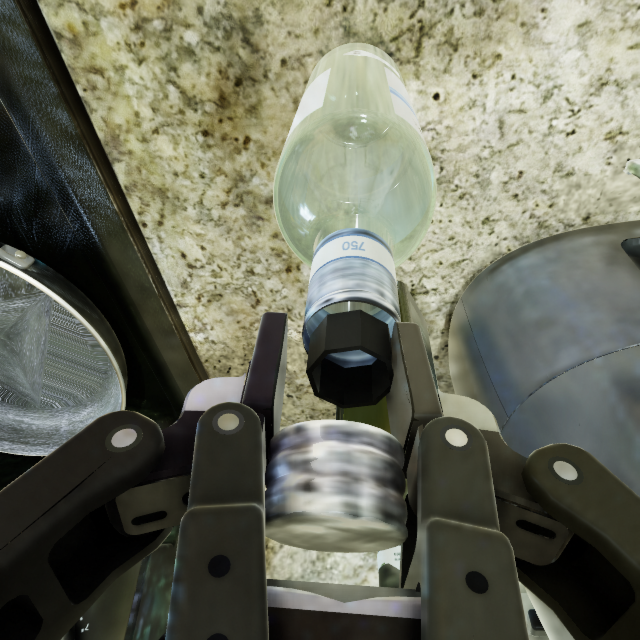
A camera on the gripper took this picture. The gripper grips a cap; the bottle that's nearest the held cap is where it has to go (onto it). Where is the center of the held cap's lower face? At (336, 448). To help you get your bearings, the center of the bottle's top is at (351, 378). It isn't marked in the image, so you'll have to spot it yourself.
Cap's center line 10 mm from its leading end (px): (334, 494)
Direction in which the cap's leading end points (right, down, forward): [0.06, -0.79, 0.62]
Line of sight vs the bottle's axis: 46 degrees
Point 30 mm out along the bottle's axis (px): (350, 479)
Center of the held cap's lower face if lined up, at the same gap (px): (350, 457)
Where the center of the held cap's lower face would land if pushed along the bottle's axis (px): (339, 370)
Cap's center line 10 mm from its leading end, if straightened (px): (334, 489)
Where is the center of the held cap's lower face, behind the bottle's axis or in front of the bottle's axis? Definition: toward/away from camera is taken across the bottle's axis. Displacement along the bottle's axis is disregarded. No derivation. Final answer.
In front
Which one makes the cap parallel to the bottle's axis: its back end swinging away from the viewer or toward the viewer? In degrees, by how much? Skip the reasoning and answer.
Toward, 13 degrees
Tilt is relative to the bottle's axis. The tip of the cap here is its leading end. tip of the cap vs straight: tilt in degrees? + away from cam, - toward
-13°
